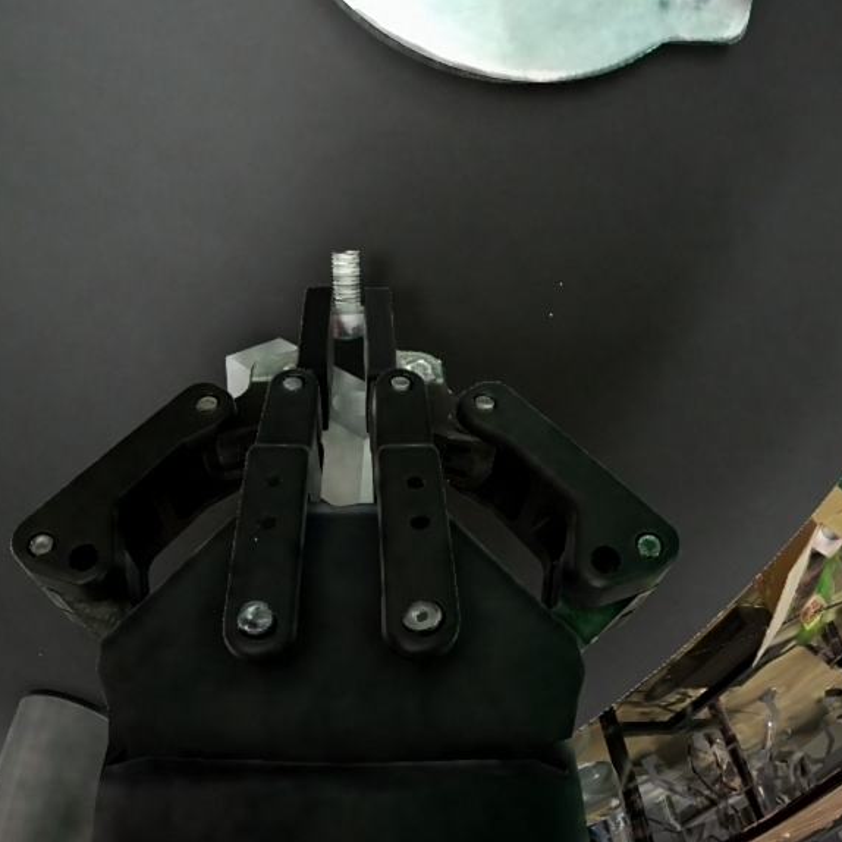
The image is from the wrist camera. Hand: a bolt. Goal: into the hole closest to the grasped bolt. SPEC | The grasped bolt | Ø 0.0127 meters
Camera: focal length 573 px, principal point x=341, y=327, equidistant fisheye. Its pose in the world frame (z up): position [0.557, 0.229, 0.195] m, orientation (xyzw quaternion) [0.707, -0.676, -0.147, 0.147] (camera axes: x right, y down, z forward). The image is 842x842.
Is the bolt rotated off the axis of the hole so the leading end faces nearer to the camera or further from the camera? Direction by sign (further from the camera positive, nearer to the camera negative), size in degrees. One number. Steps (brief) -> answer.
Leading end at x=348, y=335
20 mm back along its center line: x=345, y=266
If it were straight, that would be at x=351, y=269
The difference has a component of 4.2 px further from the camera
At about 1.1 px/mm, that's 4.2 / 1.1 = 3.8 mm
Its tail end leans asin(3.8 / 20) = 11° that way, so its leading end points nearer to the camera
So: -11
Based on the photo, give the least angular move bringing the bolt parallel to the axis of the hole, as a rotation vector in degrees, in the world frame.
[0, -11, -4]
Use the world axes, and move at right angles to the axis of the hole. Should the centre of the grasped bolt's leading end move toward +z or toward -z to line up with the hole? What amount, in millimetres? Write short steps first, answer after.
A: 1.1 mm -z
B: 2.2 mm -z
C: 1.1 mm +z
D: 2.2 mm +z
Move to the right ≈ 3.3 mm, along [0.01, -1.00, 0.03]
Move further from the camera ≈ -2.1 mm, along [0.00, -0.03, -1.00]
z: 3.3 × 0.03 + -2.1 × -1.0 = 2.2 mm
So: D
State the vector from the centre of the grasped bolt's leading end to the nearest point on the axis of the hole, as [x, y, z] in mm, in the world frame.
[0.0, -3.3, 2.2]
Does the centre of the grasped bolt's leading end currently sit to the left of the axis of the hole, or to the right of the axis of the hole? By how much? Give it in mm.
Left, 3.3 mm
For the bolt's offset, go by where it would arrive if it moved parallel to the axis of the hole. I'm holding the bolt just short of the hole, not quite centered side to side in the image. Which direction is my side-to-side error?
Leftward.
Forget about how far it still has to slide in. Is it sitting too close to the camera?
No
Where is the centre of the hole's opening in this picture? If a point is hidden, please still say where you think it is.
x=355, y=403
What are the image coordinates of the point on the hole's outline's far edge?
x=356, y=390
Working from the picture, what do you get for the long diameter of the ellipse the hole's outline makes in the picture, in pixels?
48 px
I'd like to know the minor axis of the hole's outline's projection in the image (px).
25 px
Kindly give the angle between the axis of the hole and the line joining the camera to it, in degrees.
59°
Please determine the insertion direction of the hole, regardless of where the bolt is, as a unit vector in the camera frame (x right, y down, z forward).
[-0.04, 0.91, 0.41]
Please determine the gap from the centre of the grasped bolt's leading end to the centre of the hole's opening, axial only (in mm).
21.7 mm
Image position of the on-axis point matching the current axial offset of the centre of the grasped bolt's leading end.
x=359, y=338
